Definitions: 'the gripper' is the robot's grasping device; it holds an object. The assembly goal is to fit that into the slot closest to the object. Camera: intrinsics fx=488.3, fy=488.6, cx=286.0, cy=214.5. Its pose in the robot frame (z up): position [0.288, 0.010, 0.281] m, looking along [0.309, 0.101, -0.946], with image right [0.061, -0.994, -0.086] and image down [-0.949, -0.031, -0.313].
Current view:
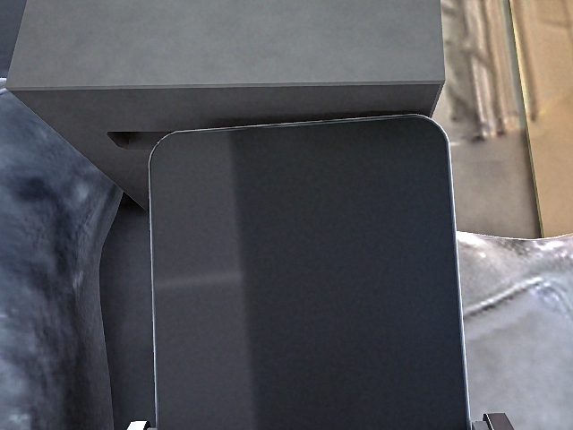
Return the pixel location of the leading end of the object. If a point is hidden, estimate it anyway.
(294, 125)
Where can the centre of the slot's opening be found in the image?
(239, 140)
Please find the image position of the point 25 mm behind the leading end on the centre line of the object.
(299, 224)
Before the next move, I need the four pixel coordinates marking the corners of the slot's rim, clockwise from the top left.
(104, 131), (375, 130), (372, 149), (121, 149)
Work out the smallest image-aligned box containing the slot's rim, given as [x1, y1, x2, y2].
[104, 130, 375, 149]
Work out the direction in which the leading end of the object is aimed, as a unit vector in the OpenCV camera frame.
[-0.05, -1.00, 0.07]
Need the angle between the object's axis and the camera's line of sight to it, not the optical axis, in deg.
76
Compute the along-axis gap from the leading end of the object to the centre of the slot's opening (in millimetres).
4.0
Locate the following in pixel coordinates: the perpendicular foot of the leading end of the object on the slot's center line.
(238, 153)
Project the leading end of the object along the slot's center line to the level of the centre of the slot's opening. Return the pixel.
(294, 111)
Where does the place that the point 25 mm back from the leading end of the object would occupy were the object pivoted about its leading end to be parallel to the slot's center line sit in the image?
(290, 219)
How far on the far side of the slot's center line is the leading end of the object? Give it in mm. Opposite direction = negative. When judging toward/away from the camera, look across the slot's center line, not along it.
-18.6
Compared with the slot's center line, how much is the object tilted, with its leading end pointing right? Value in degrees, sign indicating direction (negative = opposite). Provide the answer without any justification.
-6
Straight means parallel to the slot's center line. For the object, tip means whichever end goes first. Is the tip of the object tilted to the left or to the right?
The tip is tilted to the left.
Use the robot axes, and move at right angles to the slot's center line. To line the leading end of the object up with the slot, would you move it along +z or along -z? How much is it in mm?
16.1 mm -z
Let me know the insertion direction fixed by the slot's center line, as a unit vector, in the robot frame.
[1.00, 0.02, 0.00]
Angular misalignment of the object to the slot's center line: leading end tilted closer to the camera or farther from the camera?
closer
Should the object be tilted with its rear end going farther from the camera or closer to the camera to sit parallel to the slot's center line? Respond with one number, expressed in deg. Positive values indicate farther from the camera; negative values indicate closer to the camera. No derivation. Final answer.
-14
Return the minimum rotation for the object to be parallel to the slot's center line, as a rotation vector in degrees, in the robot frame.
[0, 14, -4]
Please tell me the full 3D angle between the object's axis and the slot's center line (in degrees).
15
